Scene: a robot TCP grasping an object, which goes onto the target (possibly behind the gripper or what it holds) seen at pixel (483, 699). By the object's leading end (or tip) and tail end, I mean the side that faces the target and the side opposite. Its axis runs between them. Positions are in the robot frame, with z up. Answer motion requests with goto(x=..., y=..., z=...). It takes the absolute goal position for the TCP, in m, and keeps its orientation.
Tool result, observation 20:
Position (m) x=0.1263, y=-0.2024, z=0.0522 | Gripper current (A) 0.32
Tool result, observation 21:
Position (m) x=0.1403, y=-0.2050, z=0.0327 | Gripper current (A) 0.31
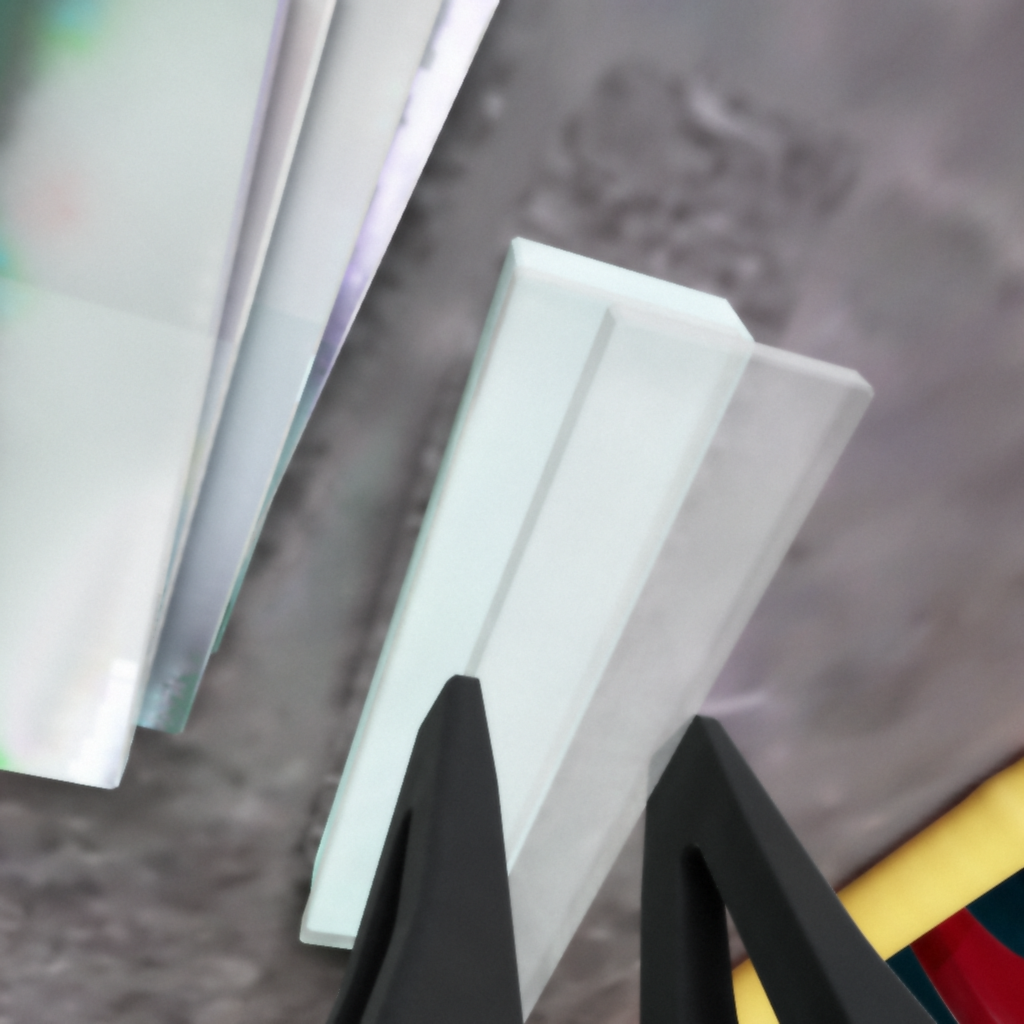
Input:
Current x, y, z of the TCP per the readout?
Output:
x=0.1403, y=-0.2050, z=0.0327

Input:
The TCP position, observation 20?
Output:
x=0.1263, y=-0.2024, z=0.0522

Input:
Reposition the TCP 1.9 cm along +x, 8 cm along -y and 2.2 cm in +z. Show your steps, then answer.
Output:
Now at x=0.1403, y=-0.2050, z=0.0327
Move by x=0.0190, y=-0.0800, z=0.0220
x: 0.1403 + 0.0190 = 0.1593
y: -0.2050 - 0.0800 = -0.2850
z: 0.0327 + 0.0220 = 0.0547
So: goto(x=0.1593, y=-0.2850, z=0.0547)
